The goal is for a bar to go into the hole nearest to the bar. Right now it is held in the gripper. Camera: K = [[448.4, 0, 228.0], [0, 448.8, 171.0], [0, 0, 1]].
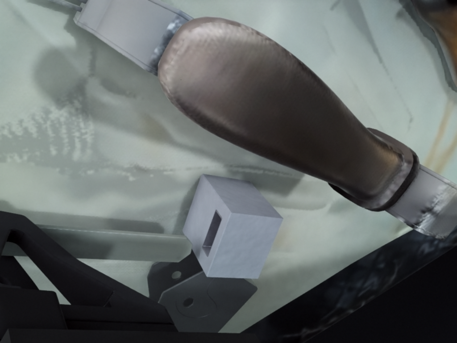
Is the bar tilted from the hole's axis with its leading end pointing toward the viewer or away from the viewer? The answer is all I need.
Away
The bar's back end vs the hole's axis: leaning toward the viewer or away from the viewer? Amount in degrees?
2° toward
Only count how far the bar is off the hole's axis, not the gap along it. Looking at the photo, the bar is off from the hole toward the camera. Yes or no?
No
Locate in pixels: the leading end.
[191, 249]
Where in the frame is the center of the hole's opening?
[211, 233]
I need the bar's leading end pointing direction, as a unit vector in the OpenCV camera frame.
[0.85, 0.14, 0.50]
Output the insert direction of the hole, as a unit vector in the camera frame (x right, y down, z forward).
[0.87, 0.14, 0.47]
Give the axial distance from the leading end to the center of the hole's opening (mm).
5.7
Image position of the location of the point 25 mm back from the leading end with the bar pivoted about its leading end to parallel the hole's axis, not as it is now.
[142, 245]
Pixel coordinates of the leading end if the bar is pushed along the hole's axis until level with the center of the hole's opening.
[201, 249]
